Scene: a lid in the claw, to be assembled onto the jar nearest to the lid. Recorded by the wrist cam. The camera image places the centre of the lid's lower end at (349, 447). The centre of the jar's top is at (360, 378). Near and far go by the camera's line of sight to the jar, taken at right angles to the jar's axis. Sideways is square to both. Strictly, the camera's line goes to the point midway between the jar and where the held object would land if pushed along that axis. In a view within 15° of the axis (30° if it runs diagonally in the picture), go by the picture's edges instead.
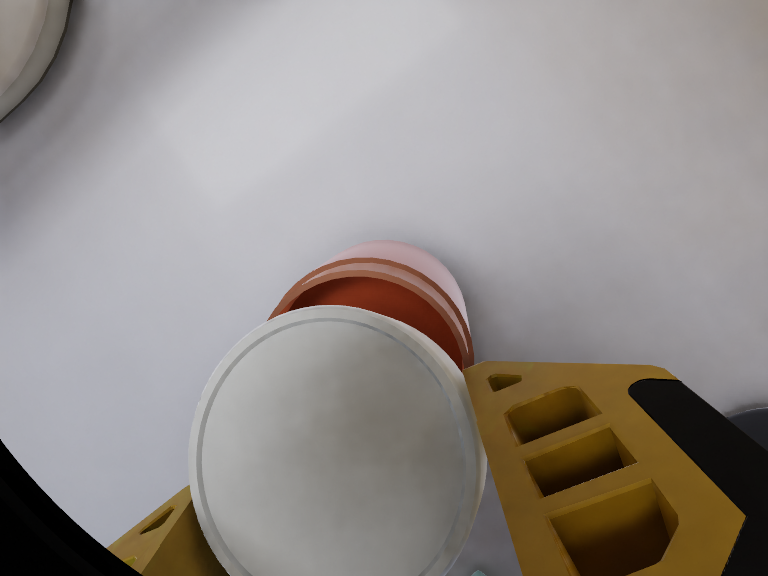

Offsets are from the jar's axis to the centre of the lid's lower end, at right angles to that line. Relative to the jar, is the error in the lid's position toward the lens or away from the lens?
Away from the lens

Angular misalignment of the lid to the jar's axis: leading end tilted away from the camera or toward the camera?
away

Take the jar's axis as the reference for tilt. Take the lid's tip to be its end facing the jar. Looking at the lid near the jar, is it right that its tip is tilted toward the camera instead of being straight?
No

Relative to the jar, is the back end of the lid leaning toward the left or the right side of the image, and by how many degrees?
Toward the left side, 15 degrees

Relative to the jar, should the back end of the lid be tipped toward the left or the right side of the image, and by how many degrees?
Toward the right side, 15 degrees
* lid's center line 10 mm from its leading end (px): (332, 455)
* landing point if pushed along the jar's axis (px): (359, 419)
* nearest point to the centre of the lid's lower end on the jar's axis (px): (350, 401)
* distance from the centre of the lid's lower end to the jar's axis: 9.7 mm
